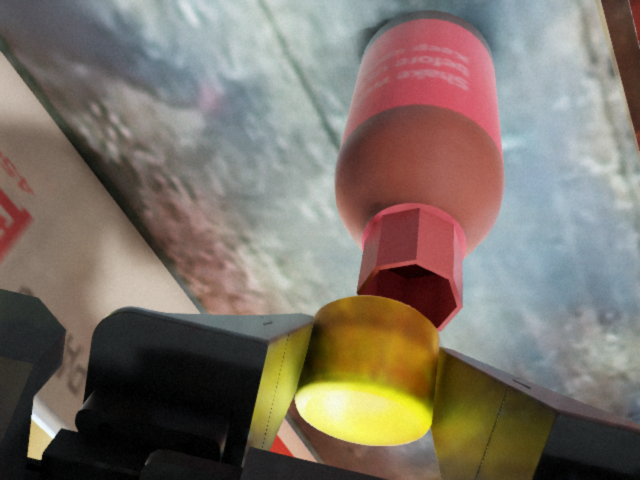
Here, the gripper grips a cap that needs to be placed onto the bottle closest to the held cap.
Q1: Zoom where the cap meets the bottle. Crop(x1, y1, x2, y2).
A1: crop(270, 210, 540, 480)
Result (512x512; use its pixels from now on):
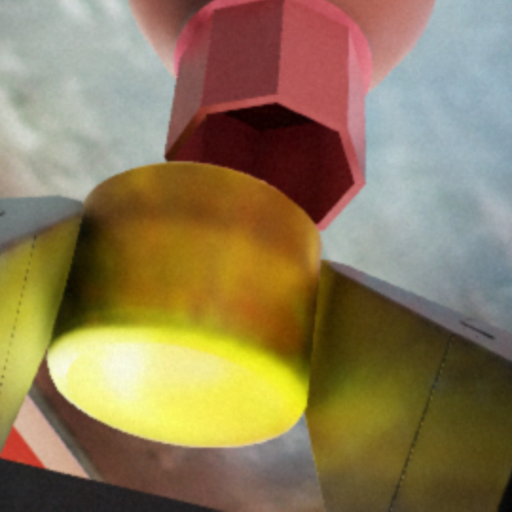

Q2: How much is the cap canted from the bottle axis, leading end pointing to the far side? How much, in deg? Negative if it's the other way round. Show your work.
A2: If it were straight, the cap would be seen about 45° from end-on
It's seen about 58° from end-on
Its back end leans 58 - 45 = 13° to the far side, so its leading end points to the near side
Answer: -13

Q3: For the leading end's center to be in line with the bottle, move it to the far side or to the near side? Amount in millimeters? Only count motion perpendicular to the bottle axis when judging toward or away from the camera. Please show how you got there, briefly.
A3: Leading end at (201, 224), bottle at (264, 170)
Gap along the axis ≈ 8.0 mm
Pushed straight on, it lands at (206, 185)
Its miss has a component of 20.7 px to the far side
Scale that way ≈ 5.04 px/mm
Offset = 20.7 / 5.04 = 4.1 mm
Answer: near side, 4.1 mm

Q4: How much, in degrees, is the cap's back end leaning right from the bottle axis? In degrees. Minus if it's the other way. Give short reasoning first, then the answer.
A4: Leading end at (201, 224)
20 mm back along its center line: (180, 351)
If it were straight, that would be at (188, 334)
The difference has a component of 6.7 px left
At about 7.67 px/mm, that's 6.7 / 7.67 = 0.9 mm
Its back end leans asin(0.9 / 20) = 3° that way, so its leading end points right
Answer: -3
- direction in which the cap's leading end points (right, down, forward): [0.19, -0.76, 0.62]
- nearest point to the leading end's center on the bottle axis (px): (261, 210)
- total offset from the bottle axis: 9.0 mm
